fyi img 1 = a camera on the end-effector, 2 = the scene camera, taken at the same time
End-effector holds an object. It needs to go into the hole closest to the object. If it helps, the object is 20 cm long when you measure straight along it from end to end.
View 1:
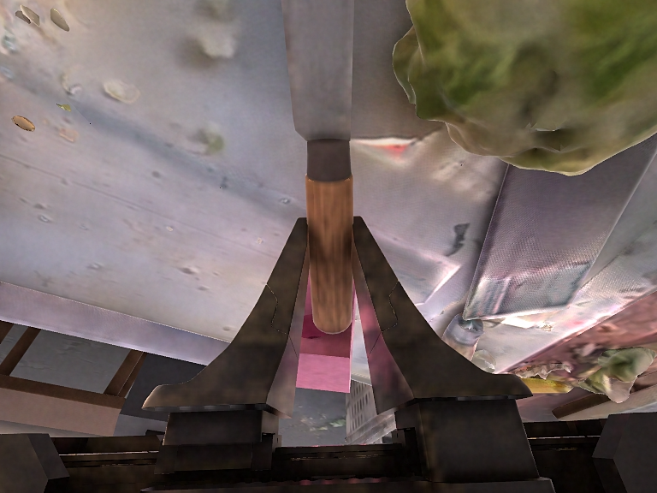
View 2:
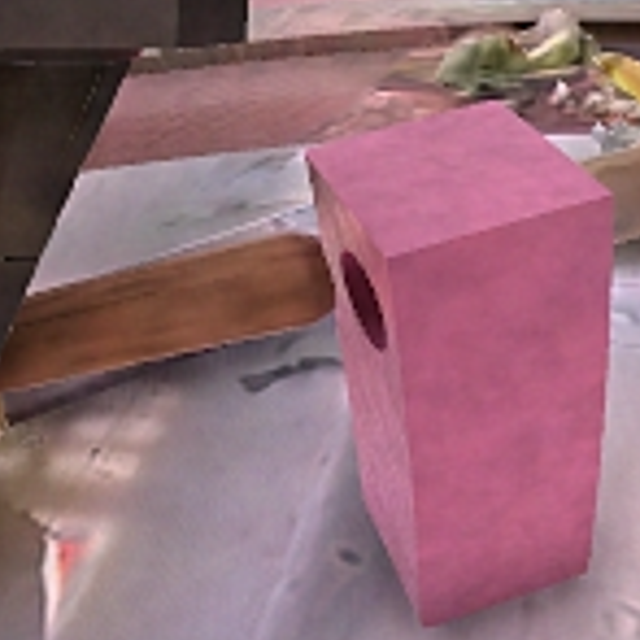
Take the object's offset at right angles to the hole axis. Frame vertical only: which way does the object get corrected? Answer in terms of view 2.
Toward the bottom
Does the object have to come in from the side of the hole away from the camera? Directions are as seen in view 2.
Yes
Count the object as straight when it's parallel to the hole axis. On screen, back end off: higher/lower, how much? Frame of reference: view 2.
Higher, 4°
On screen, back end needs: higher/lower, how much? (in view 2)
Lower, 4°
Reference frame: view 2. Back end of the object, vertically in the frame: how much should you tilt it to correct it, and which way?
4°, down
